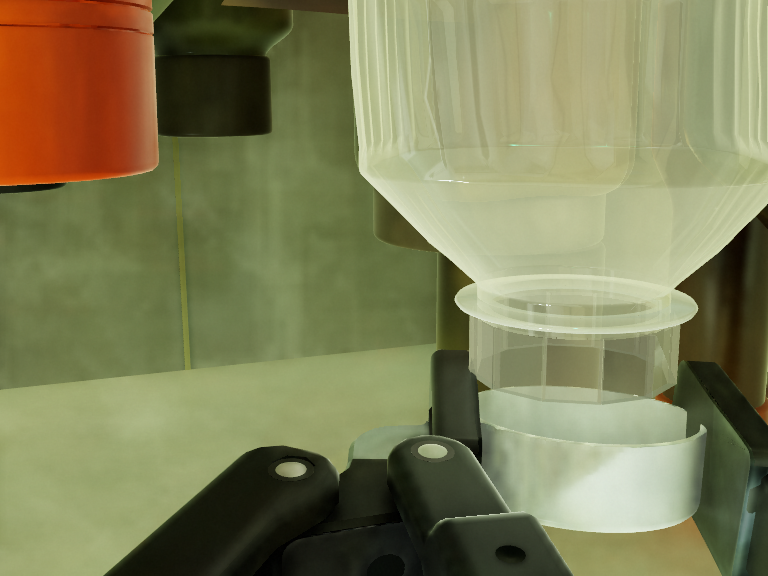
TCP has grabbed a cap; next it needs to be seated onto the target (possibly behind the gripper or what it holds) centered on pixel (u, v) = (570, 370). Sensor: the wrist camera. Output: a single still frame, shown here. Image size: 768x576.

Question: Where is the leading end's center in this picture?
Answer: [581, 411]
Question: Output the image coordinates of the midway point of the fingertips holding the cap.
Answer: [567, 403]
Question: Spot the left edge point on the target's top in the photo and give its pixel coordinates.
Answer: [468, 365]
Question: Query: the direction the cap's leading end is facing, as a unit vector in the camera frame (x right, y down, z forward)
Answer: [0.04, -0.99, -0.11]
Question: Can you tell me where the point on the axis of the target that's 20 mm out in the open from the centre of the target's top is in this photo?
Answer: [565, 480]
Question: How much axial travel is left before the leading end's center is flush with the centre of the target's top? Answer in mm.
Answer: 6.6 mm
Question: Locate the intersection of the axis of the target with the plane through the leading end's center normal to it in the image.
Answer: [568, 407]
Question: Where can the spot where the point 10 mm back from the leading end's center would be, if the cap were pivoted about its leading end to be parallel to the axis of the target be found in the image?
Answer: [579, 467]
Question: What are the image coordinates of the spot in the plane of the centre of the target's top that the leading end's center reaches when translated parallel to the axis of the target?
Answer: [583, 374]
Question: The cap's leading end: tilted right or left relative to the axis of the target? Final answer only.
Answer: Right
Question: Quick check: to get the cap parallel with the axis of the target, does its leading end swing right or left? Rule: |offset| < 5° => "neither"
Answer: neither
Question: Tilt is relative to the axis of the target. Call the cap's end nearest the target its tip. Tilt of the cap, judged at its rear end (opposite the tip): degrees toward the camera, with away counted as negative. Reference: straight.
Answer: 6°
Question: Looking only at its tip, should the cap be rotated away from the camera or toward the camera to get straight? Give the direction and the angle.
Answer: Toward the camera, 6°
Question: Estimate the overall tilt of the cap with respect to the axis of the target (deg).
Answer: 6°
